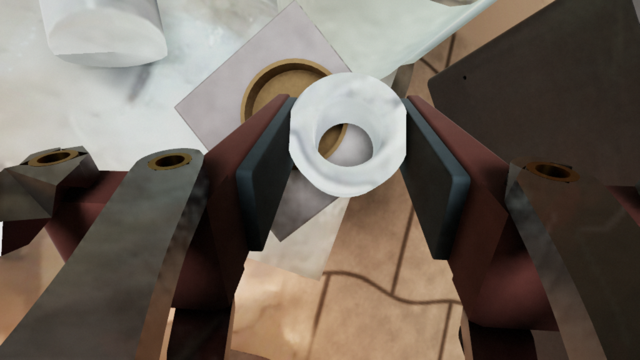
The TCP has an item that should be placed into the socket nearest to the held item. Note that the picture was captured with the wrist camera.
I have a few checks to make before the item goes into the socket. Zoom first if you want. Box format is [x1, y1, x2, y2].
[170, 30, 470, 330]
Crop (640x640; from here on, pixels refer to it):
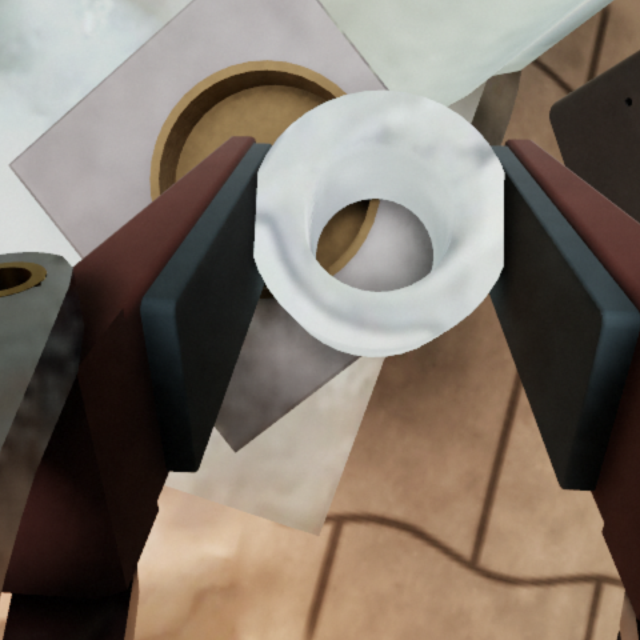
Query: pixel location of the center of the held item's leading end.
(374, 255)
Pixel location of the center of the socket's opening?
(263, 181)
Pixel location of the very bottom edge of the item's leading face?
(374, 357)
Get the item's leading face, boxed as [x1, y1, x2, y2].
[274, 158, 476, 356]
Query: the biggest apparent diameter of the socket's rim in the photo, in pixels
220
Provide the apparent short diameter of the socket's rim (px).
212
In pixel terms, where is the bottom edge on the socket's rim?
(264, 289)
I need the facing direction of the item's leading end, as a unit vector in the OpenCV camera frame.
[0.06, 0.10, 0.99]
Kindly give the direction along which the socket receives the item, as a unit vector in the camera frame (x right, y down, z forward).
[0.09, -0.09, 0.99]
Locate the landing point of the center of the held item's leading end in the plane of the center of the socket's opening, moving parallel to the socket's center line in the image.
(374, 256)
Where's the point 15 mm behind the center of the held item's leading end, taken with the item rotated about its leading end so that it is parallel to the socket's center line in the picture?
(374, 254)
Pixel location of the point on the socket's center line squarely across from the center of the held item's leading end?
(259, 178)
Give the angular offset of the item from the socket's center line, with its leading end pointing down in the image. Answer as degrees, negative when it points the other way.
11
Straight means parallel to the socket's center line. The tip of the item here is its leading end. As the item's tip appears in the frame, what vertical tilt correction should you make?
Tip tilted up
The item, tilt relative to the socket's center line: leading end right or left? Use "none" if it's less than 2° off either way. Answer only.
none
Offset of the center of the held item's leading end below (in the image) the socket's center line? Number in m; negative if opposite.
0.0145
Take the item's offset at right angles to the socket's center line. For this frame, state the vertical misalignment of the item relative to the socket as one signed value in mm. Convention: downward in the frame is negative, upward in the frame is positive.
-14.5 mm
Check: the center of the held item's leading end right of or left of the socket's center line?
Right
